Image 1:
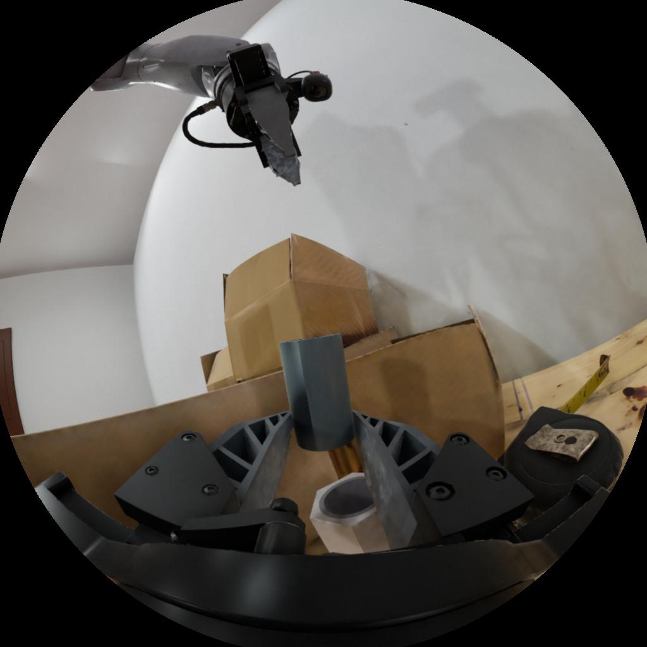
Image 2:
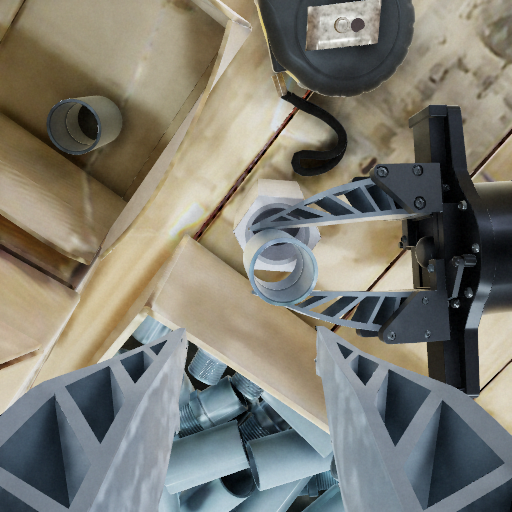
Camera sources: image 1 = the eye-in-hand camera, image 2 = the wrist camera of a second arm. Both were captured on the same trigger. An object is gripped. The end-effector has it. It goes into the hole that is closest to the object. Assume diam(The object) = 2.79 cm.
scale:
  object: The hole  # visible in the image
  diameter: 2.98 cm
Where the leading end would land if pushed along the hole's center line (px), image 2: (270, 237)
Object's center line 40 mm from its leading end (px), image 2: (281, 269)
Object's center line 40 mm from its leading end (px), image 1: (312, 356)
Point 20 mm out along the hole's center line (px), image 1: (339, 465)
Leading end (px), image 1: (326, 437)
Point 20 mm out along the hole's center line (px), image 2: (278, 245)
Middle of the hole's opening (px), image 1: (352, 495)
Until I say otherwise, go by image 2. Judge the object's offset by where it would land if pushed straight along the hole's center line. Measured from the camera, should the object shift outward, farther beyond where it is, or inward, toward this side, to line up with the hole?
Inward
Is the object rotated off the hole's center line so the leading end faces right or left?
Left
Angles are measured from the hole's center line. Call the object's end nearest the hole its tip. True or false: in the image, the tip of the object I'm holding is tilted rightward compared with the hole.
False
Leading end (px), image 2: (271, 257)
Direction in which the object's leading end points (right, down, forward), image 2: [-0.07, -0.12, 0.99]
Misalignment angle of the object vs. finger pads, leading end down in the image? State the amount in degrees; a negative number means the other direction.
-9
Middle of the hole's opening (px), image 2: (277, 234)
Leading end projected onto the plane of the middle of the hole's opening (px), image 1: (348, 492)
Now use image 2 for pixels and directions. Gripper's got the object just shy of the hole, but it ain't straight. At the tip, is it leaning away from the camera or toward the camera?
Away
